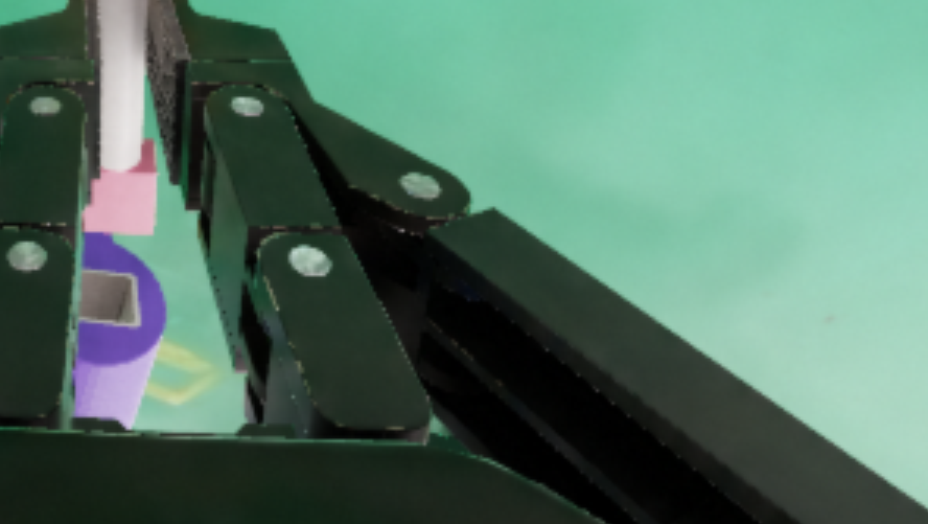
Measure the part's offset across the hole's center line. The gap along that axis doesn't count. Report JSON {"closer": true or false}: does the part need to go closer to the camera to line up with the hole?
{"closer": false}
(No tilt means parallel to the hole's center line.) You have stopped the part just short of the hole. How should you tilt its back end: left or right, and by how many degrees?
Right, 9°
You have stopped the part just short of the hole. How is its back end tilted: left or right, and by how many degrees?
Left, 9°
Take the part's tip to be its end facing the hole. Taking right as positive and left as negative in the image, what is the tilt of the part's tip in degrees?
9°
